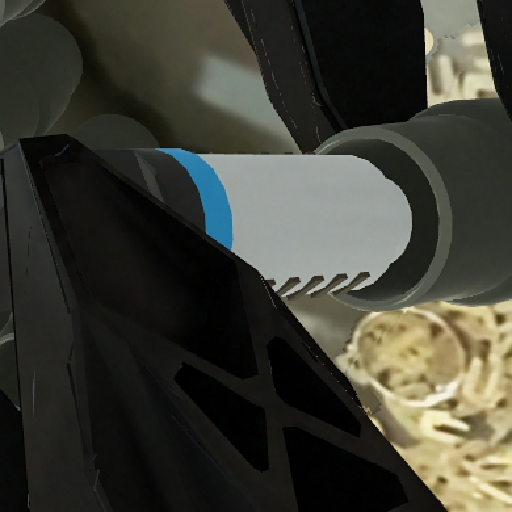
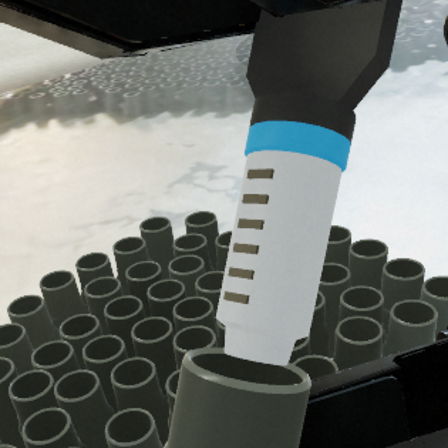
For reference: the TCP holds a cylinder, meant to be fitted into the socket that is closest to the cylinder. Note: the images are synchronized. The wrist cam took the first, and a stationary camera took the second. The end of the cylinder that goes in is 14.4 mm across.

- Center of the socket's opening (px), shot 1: [365, 220]
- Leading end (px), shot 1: [376, 221]
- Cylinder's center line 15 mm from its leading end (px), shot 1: [284, 224]
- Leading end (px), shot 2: [255, 358]
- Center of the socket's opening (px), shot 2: [247, 365]
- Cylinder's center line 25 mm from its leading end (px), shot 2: [287, 198]
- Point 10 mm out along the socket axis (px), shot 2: [258, 304]
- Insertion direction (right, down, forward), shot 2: [-0.16, 0.96, 0.22]
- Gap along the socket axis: 2 mm
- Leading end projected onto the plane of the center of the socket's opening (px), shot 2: [253, 370]
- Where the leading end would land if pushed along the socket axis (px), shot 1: [385, 219]

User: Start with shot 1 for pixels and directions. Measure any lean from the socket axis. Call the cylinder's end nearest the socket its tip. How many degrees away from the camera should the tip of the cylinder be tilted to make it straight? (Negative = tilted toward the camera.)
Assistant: 7°

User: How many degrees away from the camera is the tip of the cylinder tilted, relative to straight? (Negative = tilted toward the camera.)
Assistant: -7°

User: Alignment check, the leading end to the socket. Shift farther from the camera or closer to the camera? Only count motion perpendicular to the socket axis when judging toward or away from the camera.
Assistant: Farther

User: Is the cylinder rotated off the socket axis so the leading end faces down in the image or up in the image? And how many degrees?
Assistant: 5 degrees down

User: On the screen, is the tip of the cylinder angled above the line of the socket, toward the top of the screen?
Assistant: No

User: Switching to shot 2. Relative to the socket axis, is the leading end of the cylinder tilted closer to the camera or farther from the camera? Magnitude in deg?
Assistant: 8 degrees closer

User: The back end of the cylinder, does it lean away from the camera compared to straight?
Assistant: Yes
